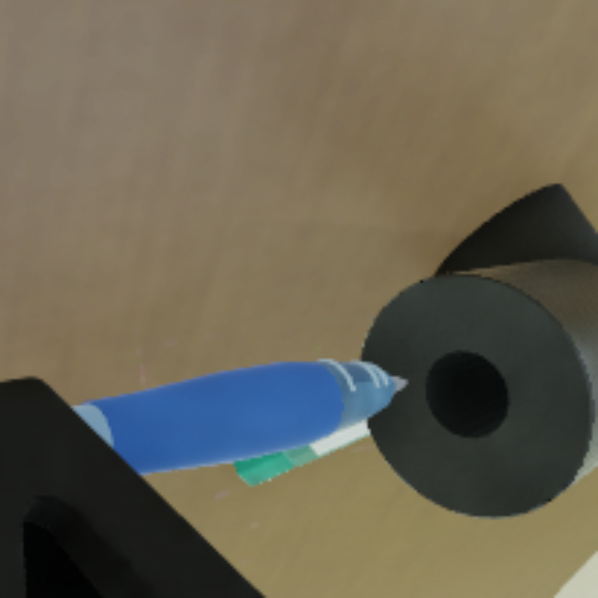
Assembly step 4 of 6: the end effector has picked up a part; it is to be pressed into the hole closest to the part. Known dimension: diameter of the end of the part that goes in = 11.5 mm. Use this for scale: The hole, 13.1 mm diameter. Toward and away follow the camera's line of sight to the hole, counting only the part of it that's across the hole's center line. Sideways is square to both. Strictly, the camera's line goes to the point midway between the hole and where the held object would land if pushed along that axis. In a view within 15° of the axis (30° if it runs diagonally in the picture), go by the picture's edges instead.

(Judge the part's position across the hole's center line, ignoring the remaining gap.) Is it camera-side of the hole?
No.
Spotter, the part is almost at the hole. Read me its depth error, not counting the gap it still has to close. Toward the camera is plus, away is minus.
-4.2 mm
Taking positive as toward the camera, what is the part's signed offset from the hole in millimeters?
-4.2 mm
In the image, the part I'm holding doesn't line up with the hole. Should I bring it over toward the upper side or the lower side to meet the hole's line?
lower
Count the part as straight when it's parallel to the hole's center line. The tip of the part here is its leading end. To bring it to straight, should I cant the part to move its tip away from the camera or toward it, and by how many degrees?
Tip away from the camera, 15°
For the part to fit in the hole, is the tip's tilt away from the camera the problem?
No
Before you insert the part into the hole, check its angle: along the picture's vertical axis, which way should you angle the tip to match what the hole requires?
Up
